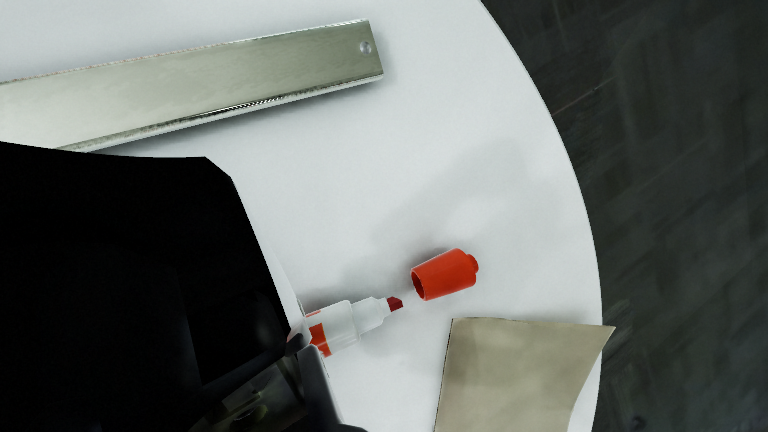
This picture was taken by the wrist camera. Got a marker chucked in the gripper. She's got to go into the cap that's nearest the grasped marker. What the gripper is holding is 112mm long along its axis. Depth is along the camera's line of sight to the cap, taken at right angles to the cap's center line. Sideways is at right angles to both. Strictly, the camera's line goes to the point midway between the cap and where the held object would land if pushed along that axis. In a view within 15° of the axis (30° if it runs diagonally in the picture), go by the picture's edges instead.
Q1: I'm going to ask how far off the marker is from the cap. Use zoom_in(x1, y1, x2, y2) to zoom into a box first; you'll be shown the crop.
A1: zoom_in(310, 200, 470, 360)
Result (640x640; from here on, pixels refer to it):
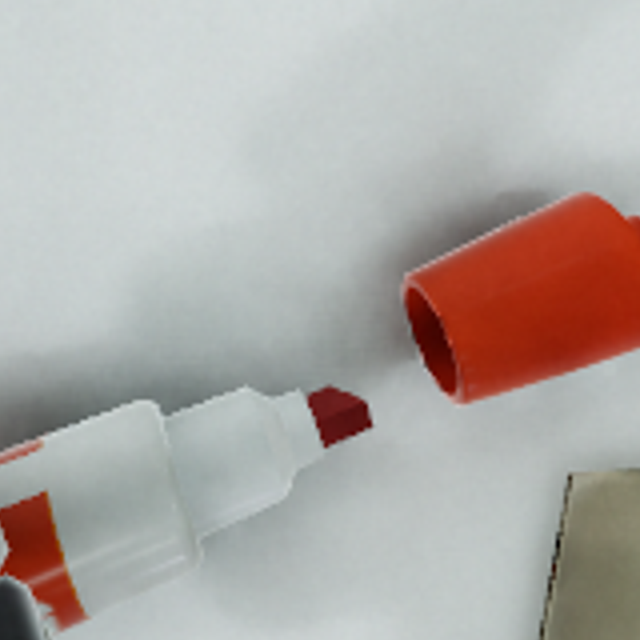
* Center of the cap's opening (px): (430, 339)
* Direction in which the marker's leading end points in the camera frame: [0.93, -0.30, 0.23]
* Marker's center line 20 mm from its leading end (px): (178, 484)
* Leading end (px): (364, 406)
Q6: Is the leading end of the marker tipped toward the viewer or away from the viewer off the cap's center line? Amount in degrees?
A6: Toward, 1°
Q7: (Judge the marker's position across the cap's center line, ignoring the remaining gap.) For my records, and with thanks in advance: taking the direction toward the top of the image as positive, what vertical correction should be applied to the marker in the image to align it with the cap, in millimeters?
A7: +3.6 mm
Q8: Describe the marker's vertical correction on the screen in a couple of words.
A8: Move it up
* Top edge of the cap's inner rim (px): (408, 286)
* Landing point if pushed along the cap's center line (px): (450, 370)
